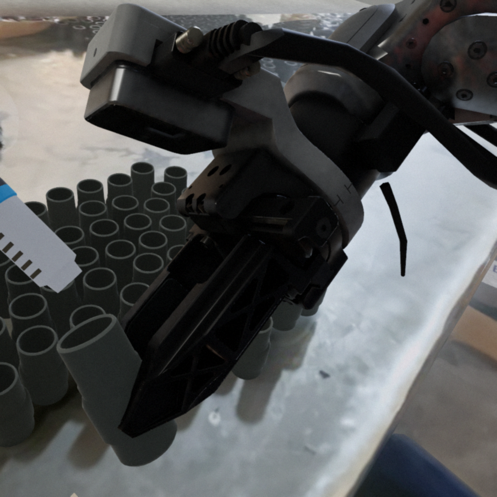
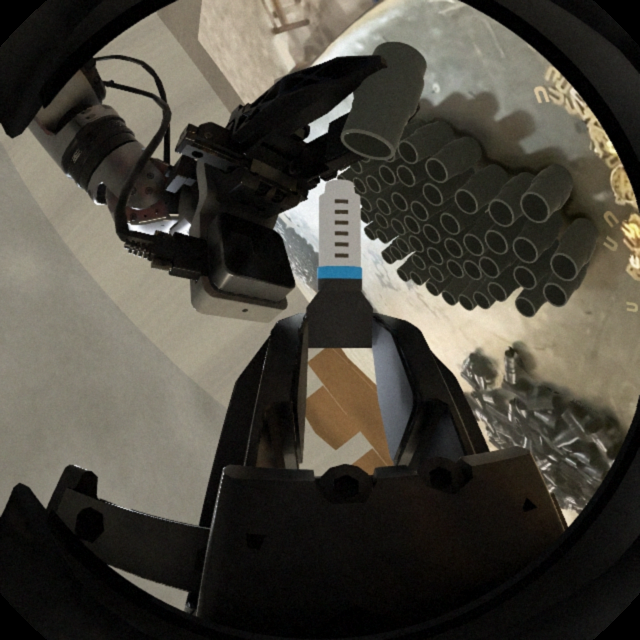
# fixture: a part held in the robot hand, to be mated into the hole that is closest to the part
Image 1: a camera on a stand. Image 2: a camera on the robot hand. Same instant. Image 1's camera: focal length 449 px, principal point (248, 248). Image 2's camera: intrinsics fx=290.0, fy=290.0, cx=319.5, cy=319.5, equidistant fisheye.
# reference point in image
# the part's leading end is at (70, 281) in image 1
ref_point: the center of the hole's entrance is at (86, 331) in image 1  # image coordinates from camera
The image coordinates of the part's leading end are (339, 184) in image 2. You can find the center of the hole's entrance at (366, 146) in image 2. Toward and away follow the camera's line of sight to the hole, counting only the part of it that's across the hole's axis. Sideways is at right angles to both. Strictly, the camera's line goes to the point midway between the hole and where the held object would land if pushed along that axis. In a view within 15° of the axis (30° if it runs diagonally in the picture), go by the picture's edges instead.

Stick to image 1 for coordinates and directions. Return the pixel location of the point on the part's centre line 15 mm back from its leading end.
(34, 247)

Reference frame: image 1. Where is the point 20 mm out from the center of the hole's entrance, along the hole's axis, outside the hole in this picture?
(55, 280)

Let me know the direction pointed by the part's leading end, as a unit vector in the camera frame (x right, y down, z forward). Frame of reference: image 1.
[0.65, 0.73, 0.23]

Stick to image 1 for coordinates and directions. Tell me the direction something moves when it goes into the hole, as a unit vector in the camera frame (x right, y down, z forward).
[0.36, 0.87, 0.33]

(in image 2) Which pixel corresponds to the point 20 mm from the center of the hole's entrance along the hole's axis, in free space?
(349, 192)

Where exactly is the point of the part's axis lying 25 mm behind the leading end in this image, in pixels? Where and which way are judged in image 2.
(339, 252)

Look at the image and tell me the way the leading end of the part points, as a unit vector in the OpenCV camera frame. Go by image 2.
[0.00, -0.99, -0.13]

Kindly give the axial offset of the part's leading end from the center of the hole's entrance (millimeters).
18.1

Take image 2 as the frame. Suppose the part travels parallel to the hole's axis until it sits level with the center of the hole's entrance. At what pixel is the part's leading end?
(355, 142)

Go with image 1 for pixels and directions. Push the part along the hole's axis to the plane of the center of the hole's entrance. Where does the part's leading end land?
(96, 328)

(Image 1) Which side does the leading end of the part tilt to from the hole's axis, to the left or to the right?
Right

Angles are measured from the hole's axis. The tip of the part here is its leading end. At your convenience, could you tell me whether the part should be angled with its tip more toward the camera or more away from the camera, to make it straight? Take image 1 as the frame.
Away

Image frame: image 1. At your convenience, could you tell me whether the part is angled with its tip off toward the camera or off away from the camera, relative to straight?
Toward

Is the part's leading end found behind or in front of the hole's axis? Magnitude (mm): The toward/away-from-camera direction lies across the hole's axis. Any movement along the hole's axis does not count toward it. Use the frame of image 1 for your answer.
3.0 mm in front

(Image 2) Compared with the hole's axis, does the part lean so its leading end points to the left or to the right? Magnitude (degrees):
19° left
